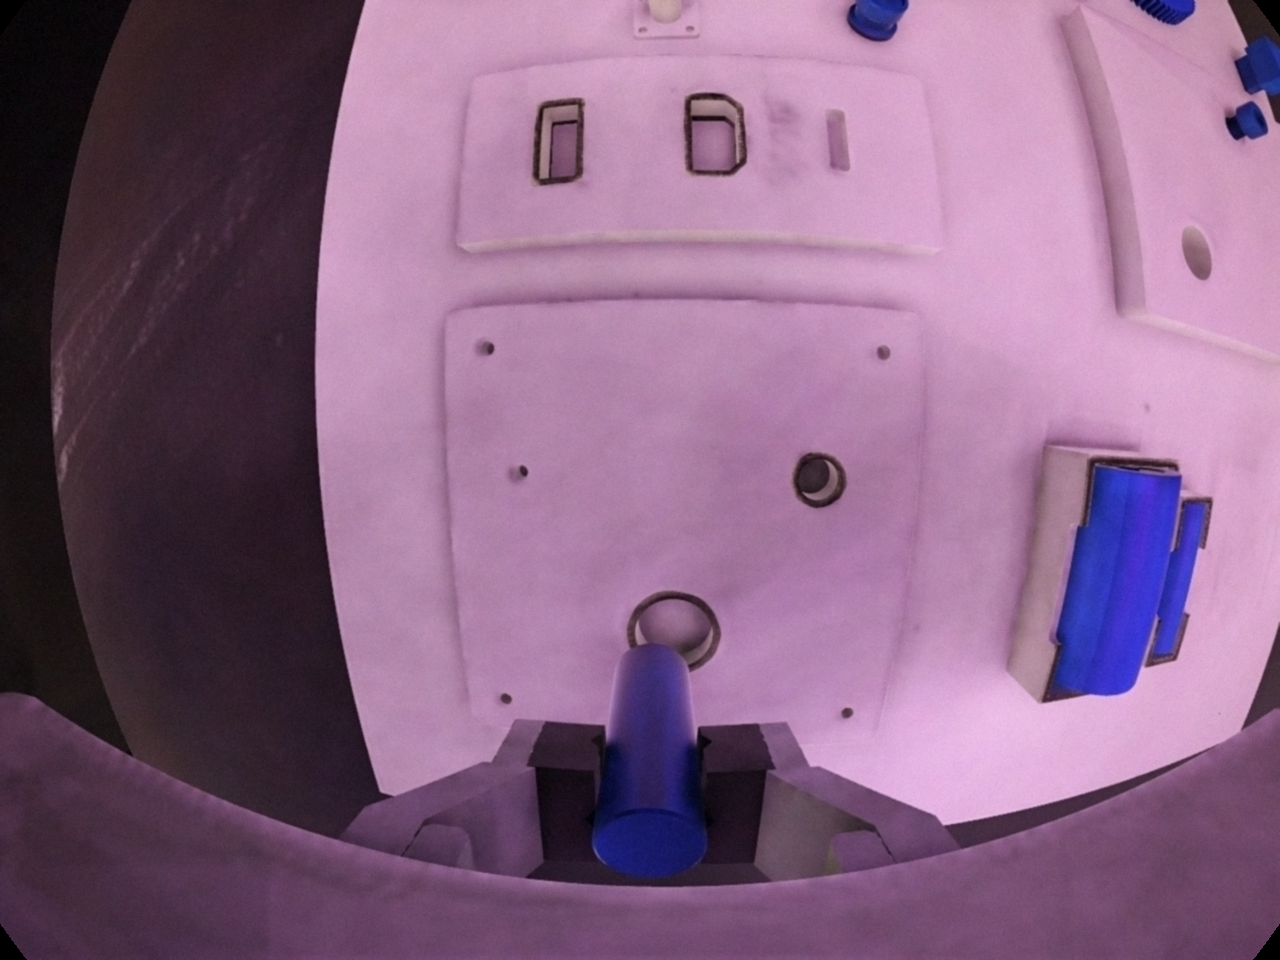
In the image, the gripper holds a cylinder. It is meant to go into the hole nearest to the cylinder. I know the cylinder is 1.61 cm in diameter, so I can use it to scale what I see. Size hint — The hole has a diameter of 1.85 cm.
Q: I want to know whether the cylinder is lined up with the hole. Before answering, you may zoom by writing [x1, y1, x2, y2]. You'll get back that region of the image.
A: [510, 560, 890, 940]
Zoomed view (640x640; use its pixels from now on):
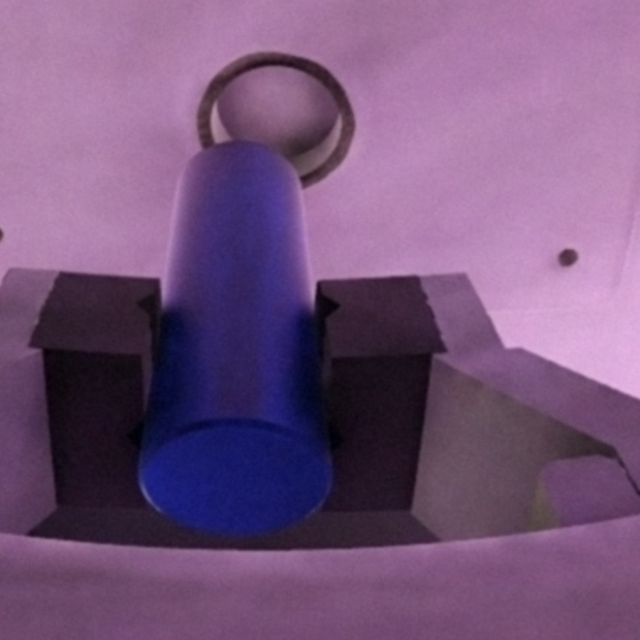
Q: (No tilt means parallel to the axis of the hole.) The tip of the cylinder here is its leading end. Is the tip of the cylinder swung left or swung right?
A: It's swung left.
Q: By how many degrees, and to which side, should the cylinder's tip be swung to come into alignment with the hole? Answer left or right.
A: 4 degrees, right
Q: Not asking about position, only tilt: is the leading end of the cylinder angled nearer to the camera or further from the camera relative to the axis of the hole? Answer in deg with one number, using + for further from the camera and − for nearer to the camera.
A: -1
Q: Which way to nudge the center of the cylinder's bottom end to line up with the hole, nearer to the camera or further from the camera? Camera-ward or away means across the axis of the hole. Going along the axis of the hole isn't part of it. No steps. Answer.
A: nearer
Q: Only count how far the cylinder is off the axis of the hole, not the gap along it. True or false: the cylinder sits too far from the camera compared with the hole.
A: True
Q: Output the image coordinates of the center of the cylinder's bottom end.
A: (239, 193)
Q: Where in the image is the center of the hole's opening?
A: (275, 126)
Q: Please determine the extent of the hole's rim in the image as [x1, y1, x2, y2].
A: [210, 65, 341, 182]
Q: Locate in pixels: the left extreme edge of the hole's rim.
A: (210, 117)
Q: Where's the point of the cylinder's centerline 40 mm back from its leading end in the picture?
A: (235, 411)
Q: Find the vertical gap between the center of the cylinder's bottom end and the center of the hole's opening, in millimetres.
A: 15.0 mm
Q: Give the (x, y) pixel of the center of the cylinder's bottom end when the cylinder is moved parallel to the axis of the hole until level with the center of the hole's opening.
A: (248, 141)
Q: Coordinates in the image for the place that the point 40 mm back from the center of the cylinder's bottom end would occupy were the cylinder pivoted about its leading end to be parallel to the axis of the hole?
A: (201, 403)
